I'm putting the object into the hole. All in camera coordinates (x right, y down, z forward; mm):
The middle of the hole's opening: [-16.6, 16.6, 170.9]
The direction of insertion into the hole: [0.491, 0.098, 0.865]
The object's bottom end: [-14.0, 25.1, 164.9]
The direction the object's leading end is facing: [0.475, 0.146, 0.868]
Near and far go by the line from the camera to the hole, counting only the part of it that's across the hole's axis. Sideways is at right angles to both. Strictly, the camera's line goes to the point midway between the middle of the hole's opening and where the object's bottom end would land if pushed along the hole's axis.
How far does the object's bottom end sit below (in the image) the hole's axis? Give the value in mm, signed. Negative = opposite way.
9.1
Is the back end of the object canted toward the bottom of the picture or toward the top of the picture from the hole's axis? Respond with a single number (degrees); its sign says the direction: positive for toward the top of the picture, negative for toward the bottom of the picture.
3
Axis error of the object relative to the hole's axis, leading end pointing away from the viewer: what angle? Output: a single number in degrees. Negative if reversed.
1
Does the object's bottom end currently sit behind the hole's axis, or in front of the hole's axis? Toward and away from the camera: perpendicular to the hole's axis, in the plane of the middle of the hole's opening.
in front
